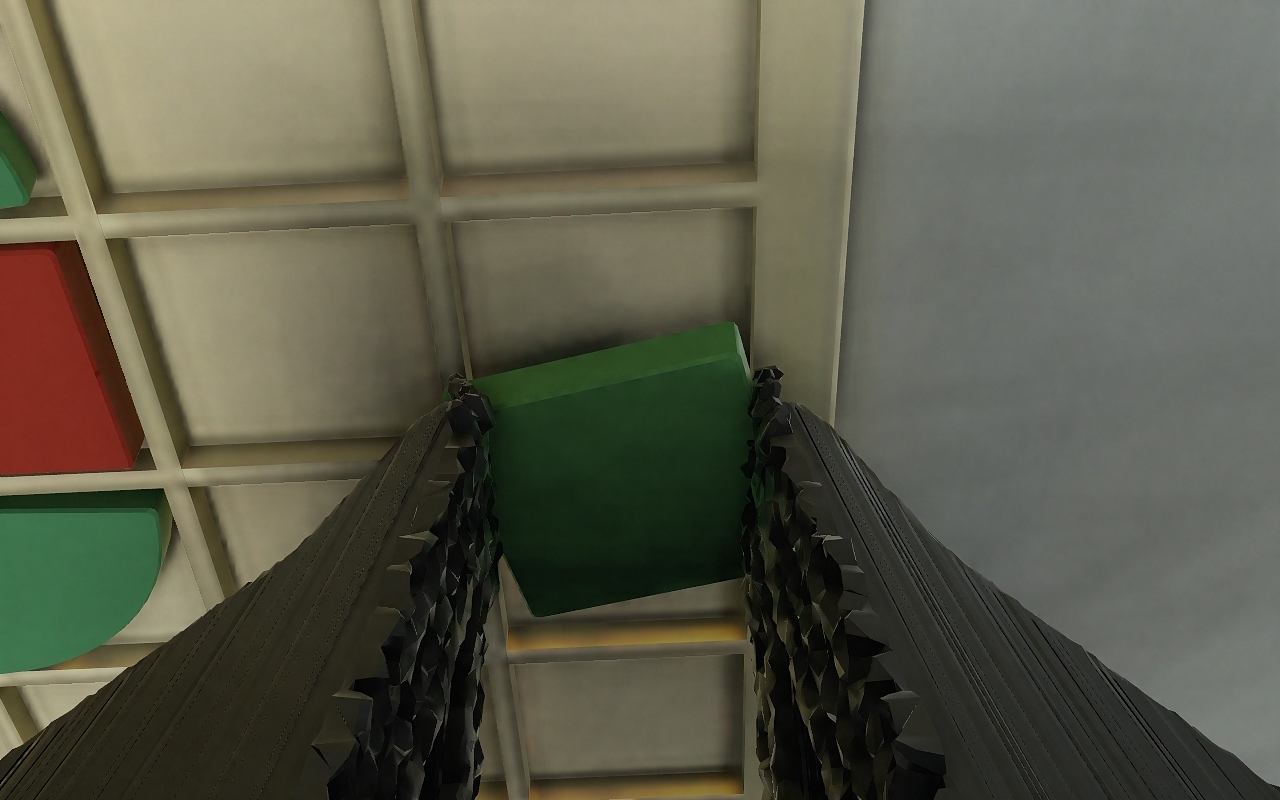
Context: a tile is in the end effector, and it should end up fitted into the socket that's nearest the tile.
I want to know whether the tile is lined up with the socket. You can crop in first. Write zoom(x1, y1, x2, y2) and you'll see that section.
zoom(250, 90, 880, 720)
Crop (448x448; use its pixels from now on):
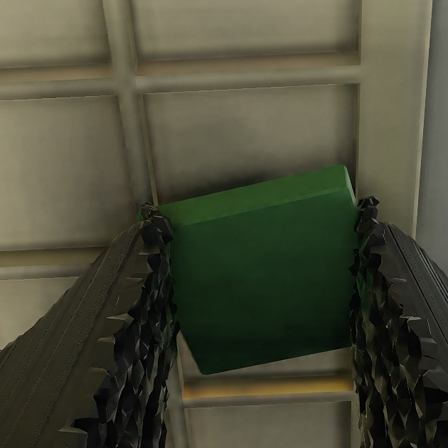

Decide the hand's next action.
Twist the tile 12.9° clockwise, as seen from its tail end. Shift the tile 1.7 mm to the left and 6.2 mm nearer to the camera. Then push it straight in.

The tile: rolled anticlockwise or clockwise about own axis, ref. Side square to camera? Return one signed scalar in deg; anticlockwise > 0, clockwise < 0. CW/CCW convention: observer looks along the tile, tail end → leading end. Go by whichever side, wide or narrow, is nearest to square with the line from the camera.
15.0

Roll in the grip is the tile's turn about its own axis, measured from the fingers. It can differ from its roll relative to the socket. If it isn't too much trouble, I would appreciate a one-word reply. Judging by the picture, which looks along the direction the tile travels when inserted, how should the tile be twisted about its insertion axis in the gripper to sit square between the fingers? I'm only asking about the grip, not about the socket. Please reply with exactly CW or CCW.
CW

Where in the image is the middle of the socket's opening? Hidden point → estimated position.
(254,177)

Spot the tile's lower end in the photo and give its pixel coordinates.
(268,264)

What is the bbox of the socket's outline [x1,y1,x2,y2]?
[135, 81, 361, 260]

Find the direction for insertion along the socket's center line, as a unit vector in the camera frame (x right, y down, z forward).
[-0.02, -0.64, 0.77]

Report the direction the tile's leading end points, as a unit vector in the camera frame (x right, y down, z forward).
[-0.02, -0.63, 0.78]

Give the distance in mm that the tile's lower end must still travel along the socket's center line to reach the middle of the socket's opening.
10.2 mm

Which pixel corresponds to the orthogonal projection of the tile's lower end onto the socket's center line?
(254,227)

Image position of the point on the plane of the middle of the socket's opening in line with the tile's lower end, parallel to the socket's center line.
(267,213)
